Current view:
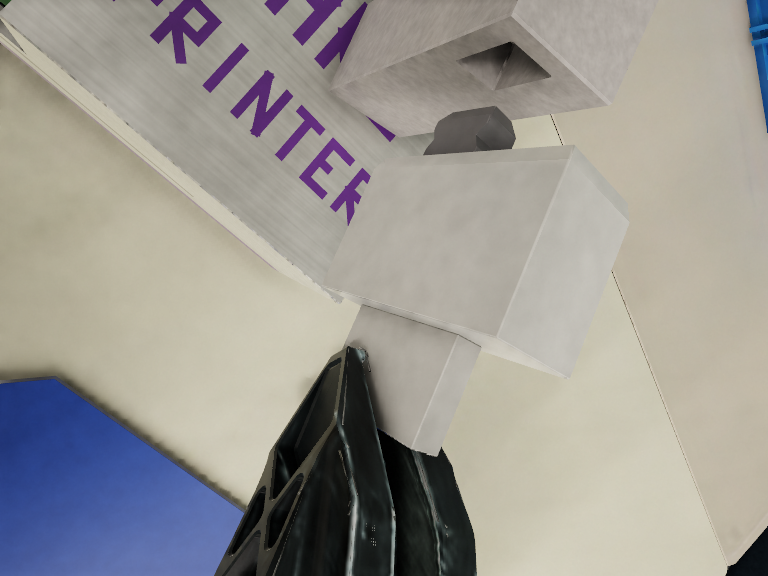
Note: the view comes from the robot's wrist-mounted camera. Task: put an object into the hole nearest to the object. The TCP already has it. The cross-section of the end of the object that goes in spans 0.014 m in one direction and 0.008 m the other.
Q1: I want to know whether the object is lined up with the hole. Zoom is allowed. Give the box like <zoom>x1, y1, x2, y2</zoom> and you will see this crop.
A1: <zoom>280, 0, 670, 390</zoom>
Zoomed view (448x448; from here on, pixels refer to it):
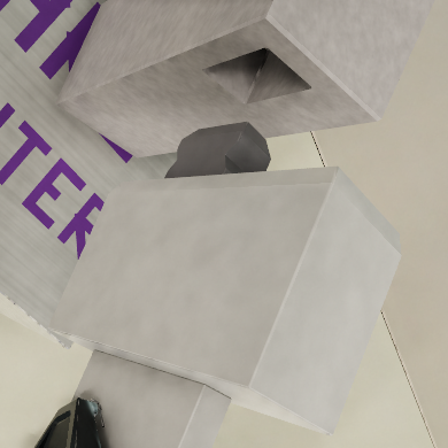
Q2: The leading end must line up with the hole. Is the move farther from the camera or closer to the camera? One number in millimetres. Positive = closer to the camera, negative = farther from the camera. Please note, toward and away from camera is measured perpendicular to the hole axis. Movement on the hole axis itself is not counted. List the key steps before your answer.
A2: Leading end at [231, 133], hole at [254, 78]
Gap along the axis ≈ 6.9 mm
Pushed straight in, it lands at [249, 95]
Its miss has a component of 17.6 px farther from the camera
Scale that way ≈ 3.02 px/mm
Offset = 17.6 / 3.02 = 5.8 mm
Answer: 5.8
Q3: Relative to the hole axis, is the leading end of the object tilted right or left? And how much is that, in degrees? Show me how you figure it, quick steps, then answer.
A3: Leading end at [231, 133]
50 mm back along its center line: [109, 417]
If it were straight, that would be at [103, 412]
The difference has a component of 6.3 px right
At about 6.37 px/mm, that's 6.3 / 6.37 = 1.0 mm
Its rear end leans asin(1.0 / 50) = 1° that way, so its leading end points left
Answer: left, 1°
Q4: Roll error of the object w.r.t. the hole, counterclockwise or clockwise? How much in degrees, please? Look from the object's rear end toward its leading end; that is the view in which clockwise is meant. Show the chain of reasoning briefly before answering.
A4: Across its leading end, its midline runs from [219, 121] to [243, 144]
Matched to the hole, that would run from [217, 122] to [245, 144]
So it's rolled about 8° clockwise
Answer: clockwise, 8°
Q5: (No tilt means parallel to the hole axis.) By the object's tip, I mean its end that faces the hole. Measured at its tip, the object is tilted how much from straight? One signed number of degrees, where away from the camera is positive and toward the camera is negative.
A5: +5°
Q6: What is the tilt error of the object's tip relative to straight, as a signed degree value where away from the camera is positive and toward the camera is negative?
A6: +5°
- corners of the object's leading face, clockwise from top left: [193, 126], [249, 116], [272, 141], [216, 148]
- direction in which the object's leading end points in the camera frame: [0.40, -0.91, 0.12]
